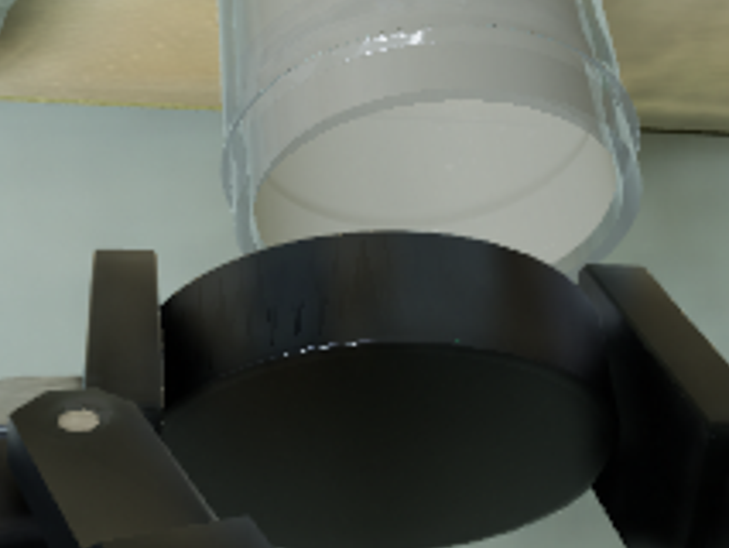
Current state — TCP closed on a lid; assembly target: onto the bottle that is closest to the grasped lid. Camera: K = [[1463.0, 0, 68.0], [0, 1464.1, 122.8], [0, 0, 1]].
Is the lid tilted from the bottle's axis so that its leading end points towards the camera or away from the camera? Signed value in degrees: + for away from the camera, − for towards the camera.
-0.6

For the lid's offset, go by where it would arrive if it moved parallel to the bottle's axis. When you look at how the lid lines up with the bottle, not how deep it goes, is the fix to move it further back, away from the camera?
No

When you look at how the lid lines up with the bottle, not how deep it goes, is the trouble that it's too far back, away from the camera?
Yes

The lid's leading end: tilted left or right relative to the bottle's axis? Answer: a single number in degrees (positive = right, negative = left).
-0.2

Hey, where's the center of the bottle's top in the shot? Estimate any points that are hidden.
[433, 217]

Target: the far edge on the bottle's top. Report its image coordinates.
[442, 322]

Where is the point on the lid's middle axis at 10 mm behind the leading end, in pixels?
[371, 441]

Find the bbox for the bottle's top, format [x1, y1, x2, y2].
[231, 87, 643, 324]

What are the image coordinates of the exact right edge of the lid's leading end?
[600, 335]

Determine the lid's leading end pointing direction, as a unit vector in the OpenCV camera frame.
[0.03, -0.78, 0.63]

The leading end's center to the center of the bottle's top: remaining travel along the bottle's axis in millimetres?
15.4 mm

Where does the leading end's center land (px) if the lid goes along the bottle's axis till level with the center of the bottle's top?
[350, 244]
